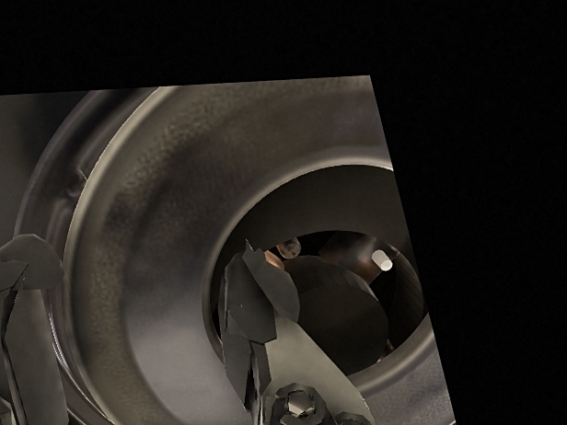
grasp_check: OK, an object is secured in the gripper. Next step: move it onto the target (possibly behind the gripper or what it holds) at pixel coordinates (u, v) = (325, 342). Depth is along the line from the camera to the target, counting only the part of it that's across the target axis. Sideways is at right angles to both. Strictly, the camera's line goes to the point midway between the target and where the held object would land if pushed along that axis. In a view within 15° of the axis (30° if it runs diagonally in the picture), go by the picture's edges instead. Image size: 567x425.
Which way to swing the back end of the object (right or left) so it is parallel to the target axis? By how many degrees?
2° left
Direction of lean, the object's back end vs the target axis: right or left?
right
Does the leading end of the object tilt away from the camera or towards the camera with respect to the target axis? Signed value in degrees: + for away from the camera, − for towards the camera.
+2
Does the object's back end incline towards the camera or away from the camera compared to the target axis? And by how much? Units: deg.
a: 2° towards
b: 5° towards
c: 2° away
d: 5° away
a
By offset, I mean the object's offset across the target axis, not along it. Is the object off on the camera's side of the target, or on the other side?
the camera's side
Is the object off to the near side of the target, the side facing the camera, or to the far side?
near
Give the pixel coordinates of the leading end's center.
[330, 278]
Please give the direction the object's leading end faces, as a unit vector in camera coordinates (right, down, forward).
[-0.19, -0.32, 0.93]
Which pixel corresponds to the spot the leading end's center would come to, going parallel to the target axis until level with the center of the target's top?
[318, 261]
